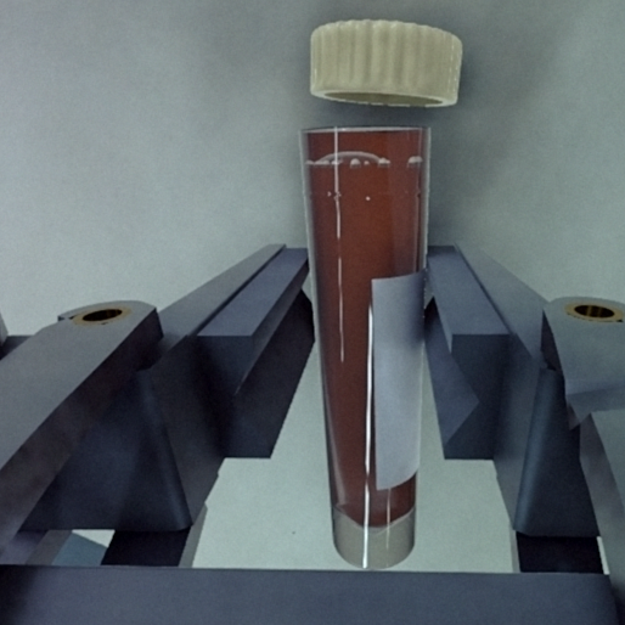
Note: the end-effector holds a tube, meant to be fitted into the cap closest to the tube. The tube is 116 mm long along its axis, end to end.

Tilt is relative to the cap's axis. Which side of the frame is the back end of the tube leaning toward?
Right

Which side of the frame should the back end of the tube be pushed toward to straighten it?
Left

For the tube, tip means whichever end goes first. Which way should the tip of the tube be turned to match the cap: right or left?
Right

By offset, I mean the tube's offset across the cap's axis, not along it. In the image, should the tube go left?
No

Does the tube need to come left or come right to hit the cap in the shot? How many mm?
Right, 3.9 mm

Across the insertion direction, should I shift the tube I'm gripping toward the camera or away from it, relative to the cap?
I should shift it away from the camera.

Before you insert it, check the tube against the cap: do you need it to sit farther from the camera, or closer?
Farther

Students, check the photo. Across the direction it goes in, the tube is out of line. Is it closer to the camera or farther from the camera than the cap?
Closer

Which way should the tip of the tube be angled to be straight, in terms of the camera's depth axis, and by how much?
Toward the camera, 2°

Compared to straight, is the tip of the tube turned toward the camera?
No
